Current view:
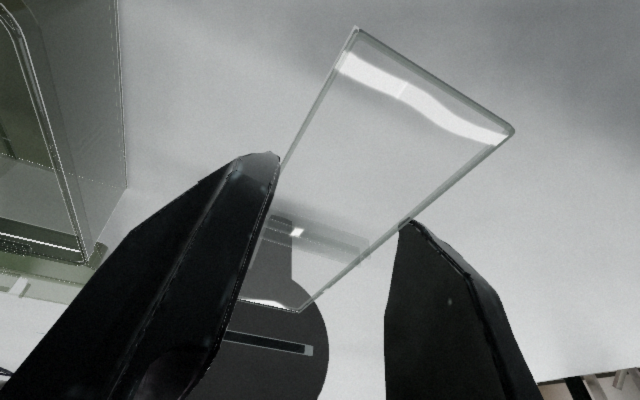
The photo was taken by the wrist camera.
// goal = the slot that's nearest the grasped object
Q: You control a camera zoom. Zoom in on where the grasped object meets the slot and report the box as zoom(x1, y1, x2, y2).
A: zoom(70, 10, 460, 400)
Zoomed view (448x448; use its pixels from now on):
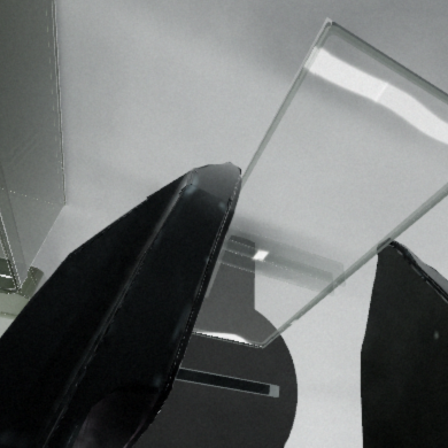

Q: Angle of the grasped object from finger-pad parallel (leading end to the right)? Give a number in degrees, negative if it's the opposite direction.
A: -1

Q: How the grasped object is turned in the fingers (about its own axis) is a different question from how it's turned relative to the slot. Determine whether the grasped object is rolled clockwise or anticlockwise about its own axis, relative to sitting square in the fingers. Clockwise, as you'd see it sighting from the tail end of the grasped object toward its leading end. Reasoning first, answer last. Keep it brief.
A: Across its leading end, its midline runs from x=162, y=324 to x=261, y=346
Square in the fingers, that would run from x=164, y=318 to x=260, y=353
So it's rolled about 8° anticlockwise
So: Anticlockwise

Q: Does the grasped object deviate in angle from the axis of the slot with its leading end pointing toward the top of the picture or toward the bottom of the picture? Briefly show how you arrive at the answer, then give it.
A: Leading end at x=214, y=336
50 mm back along its center line: x=272, y=269
If it were straight, that would be at x=266, y=275
The difference has a component of 7.2 px toward the top of the picture
At about 3.15 px/mm, that's 7.2 / 3.15 = 2.3 mm
Its tail end leans asin(2.3 / 50) = 3° that way, so its leading end points toward the bottom of the picture
So: Down

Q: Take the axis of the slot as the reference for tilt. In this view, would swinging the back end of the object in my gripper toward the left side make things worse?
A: No

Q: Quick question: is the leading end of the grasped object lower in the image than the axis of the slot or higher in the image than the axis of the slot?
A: Higher

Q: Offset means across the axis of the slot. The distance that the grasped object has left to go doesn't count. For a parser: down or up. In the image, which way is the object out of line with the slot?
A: up
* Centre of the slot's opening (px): x=218, y=380
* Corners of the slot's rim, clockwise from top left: x=163, y=365, x=269, y=385, x=269, y=395, x=160, y=376
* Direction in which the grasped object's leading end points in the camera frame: [-0.47, 0.61, 0.64]
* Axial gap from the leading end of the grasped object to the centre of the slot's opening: 7.7 mm
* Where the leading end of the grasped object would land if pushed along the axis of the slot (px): x=209, y=342
